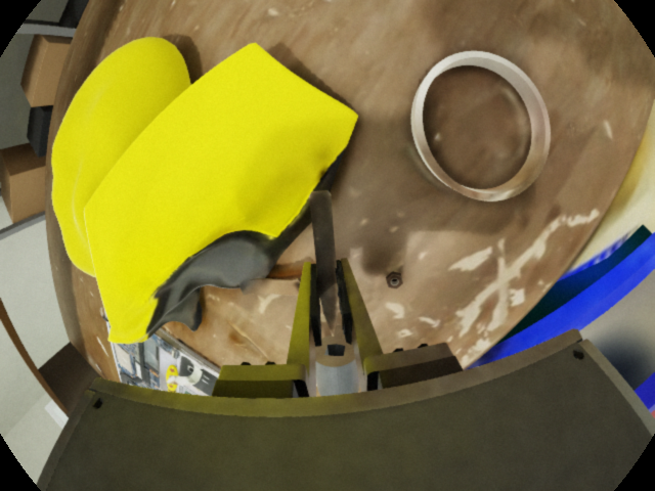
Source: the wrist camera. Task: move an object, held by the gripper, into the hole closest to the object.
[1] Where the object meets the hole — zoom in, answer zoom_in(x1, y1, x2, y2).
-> zoom_in(270, 260, 380, 370)
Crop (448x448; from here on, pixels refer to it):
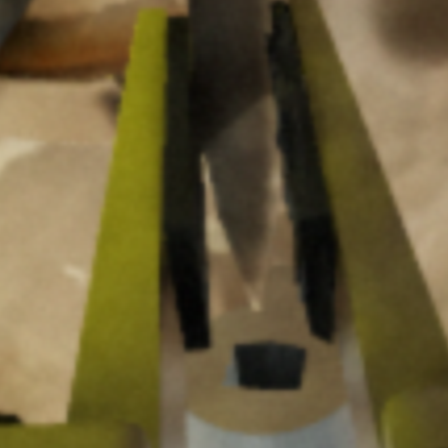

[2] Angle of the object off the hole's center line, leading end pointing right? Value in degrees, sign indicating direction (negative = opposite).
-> 0

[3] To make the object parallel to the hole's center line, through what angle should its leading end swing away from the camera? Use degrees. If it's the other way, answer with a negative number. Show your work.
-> If it were straight, the object would be seen about 50° from end-on
It's seen about 34° from end-on
Its tail end leans 50 - 34 = 16° towards the camera, so its leading end points away from the camera
Final answer: -16

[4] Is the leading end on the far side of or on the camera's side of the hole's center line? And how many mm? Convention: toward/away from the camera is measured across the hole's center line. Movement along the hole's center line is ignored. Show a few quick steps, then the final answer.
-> Leading end at [255, 290], hole at [266, 365]
Gap along the axis ≈ 16.9 mm
Pushed straight in, it lands at [262, 359]
Its miss has a component of 6.5 px away from the camera
Scale that way ≈ 3.66 px/mm
Offset = 6.5 / 3.66 = 1.8 mm
Final answer: Far side, 1.8 mm

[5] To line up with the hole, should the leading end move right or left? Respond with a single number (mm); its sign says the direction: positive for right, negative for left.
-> 0.7

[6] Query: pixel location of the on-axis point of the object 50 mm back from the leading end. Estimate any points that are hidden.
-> [236, 91]

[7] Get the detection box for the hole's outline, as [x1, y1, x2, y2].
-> [223, 341, 307, 390]

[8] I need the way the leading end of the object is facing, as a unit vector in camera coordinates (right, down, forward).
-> [0.07, 0.80, 0.60]

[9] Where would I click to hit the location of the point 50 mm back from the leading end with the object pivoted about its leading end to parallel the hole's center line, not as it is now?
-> [230, 37]

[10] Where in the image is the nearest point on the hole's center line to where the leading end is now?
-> [259, 296]
